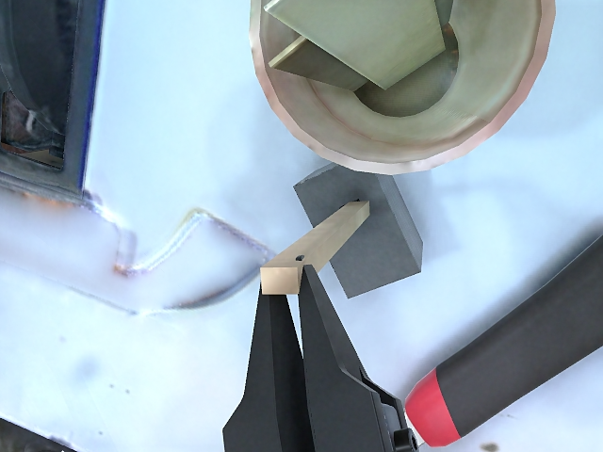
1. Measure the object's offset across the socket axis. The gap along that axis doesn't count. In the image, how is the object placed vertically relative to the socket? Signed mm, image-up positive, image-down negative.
+1.6 mm
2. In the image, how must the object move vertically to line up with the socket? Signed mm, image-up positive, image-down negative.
-1.6 mm
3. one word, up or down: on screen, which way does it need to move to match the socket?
down
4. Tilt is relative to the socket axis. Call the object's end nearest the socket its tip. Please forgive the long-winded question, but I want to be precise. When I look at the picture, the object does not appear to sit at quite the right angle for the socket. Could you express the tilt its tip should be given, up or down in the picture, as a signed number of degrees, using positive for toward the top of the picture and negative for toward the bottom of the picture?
+5°
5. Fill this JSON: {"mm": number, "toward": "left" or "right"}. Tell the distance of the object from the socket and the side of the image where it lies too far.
{"mm": 3.6, "toward": "right"}
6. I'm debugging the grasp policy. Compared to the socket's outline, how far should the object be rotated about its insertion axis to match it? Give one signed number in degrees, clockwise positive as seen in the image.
-20°
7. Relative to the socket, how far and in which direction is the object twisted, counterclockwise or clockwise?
It's twisted 20° clockwise.
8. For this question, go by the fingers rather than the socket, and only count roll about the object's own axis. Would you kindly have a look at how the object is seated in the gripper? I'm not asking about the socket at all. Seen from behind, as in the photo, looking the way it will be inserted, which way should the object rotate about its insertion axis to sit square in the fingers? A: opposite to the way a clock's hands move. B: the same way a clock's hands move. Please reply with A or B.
A
